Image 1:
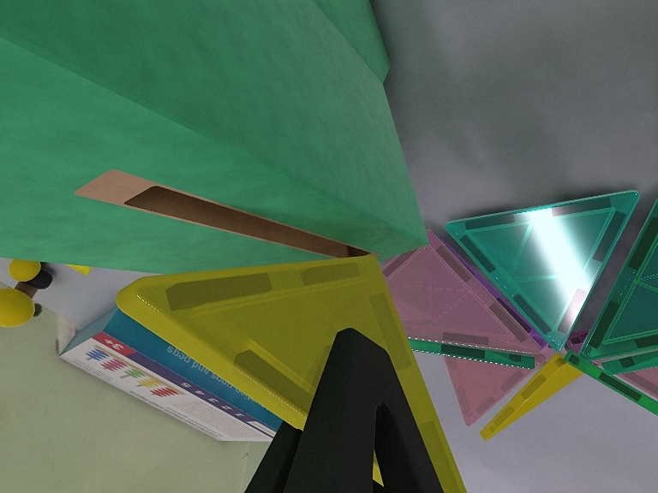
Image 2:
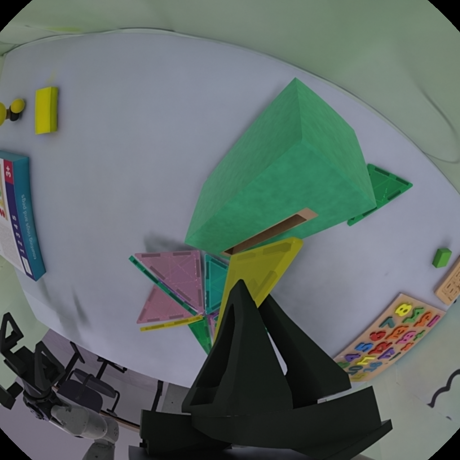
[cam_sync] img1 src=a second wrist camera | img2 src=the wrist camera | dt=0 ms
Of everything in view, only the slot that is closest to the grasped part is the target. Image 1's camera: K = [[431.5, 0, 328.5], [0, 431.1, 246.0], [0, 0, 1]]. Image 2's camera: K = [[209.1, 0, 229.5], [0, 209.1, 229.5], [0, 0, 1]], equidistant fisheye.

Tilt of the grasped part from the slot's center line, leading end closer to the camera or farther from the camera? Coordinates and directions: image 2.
Closer
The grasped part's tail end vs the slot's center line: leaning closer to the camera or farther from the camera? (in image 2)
Farther
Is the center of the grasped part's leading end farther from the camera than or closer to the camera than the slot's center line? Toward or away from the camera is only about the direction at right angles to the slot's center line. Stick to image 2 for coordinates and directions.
Closer
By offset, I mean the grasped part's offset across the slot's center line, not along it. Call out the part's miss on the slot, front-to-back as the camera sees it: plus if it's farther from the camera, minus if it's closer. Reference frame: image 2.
-2 mm
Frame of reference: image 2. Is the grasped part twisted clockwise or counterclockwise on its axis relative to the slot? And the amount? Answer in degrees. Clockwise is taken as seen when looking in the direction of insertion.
5° counterclockwise
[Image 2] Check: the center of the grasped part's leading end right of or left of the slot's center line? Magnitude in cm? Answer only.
0.2 cm right
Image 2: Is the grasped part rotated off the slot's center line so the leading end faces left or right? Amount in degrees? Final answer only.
1° right
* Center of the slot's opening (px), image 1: (287, 236)
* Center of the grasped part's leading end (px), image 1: (287, 266)
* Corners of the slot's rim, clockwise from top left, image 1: (121, 203), (154, 184), (372, 253), (350, 260)
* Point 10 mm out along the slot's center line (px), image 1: (296, 281)
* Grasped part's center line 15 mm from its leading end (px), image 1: (311, 337)
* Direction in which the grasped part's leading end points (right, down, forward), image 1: [-0.34, -0.92, 0.18]
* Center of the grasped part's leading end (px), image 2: (258, 249)
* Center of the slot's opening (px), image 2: (256, 239)
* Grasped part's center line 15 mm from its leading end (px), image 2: (254, 275)
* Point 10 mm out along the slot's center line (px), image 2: (254, 255)
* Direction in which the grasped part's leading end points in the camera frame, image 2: [0.20, -0.93, 0.31]
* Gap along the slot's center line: 0.7 cm
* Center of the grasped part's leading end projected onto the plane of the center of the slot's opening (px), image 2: (260, 238)
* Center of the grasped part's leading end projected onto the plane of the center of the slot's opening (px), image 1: (280, 233)
